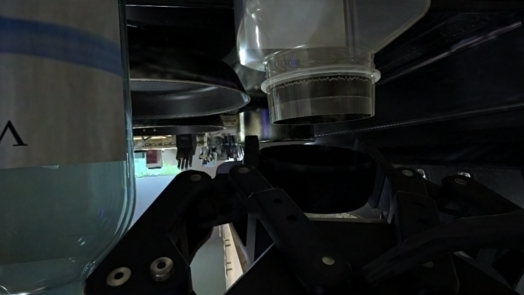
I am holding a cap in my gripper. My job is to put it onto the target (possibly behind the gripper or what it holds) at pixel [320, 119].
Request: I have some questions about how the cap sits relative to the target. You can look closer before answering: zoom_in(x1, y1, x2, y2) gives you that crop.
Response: zoom_in(220, 0, 470, 250)
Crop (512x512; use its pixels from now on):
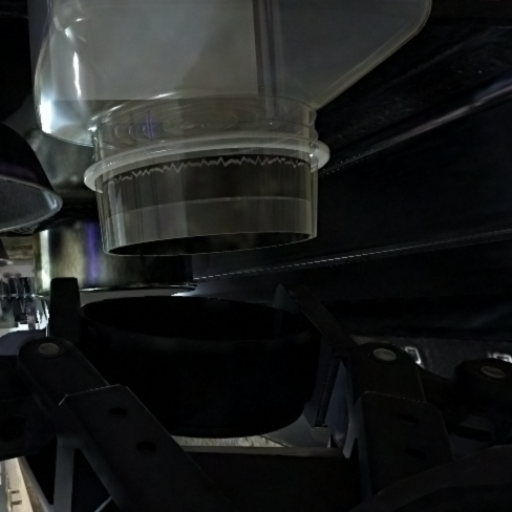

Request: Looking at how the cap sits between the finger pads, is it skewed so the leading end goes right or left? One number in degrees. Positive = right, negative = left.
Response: -0.1

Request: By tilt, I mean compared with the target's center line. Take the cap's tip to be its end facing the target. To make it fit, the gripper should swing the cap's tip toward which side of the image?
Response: Left

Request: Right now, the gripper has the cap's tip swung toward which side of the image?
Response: Right

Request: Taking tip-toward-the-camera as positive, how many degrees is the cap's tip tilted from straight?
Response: 9.7 degrees

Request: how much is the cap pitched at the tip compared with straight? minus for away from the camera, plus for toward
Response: +9.7°

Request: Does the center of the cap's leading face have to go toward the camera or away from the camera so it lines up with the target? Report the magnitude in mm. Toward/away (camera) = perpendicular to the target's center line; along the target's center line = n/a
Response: Unclear from this view: probably between 8 mm toward and 4 mm away. I'd look again from closer, or from another side.
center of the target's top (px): [206, 245]
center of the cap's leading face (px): [190, 314]
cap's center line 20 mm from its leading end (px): [185, 394]
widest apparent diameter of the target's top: 213 px
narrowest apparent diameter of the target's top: 19 px
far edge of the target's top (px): [205, 253]
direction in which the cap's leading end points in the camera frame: [0.03, -0.98, -0.18]
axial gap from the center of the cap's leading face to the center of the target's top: 16 mm
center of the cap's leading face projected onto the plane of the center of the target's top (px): [186, 247]
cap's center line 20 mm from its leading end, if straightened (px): [196, 398]
